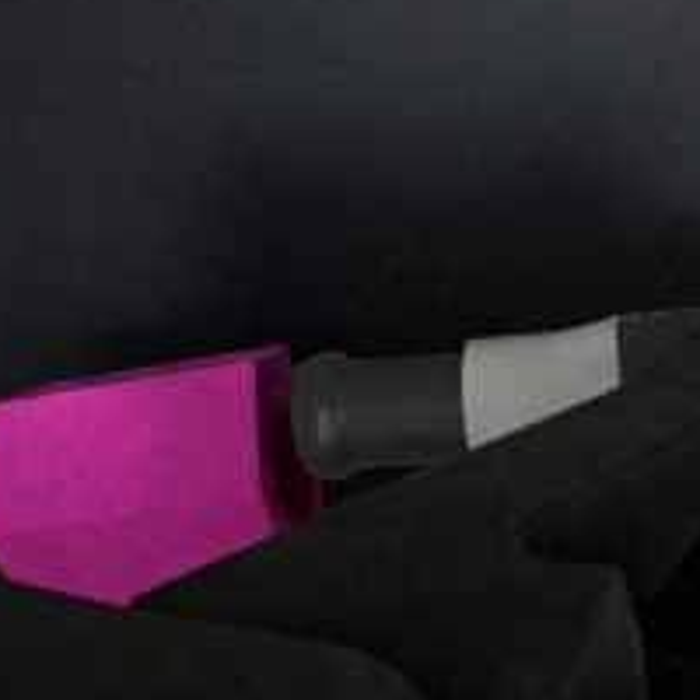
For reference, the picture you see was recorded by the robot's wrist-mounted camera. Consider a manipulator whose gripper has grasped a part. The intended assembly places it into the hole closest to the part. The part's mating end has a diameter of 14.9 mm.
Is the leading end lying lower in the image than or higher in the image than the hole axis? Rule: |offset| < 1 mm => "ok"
Higher
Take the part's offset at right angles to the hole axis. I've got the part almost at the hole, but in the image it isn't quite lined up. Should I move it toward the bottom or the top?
bottom
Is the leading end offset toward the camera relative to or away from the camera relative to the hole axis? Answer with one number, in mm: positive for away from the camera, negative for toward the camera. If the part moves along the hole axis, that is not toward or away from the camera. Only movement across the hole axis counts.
-7.5
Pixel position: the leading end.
(309, 416)
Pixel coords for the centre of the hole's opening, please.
(292, 462)
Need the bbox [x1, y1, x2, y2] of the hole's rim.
[268, 388, 313, 537]
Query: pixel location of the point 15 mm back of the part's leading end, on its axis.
(441, 408)
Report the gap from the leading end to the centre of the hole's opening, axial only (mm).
4.9
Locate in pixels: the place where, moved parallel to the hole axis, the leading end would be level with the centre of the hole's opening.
(267, 422)
